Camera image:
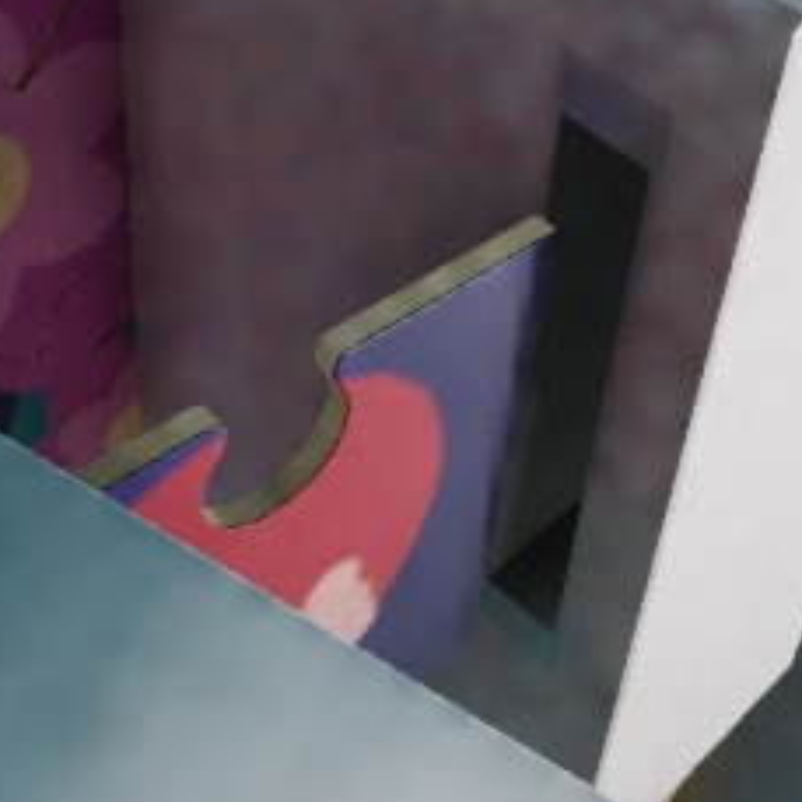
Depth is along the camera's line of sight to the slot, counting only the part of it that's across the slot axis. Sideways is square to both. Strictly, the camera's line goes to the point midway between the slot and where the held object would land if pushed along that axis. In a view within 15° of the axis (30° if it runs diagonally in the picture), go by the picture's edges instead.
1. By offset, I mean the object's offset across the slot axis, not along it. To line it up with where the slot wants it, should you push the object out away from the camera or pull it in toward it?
Pull in

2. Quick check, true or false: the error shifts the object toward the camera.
False

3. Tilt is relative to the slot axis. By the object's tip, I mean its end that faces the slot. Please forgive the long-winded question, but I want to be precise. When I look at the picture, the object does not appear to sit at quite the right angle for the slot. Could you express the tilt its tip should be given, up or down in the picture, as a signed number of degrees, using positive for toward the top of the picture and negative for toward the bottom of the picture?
+5°

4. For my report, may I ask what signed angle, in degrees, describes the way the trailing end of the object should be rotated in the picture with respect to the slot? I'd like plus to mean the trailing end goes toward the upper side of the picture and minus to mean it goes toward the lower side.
-5°
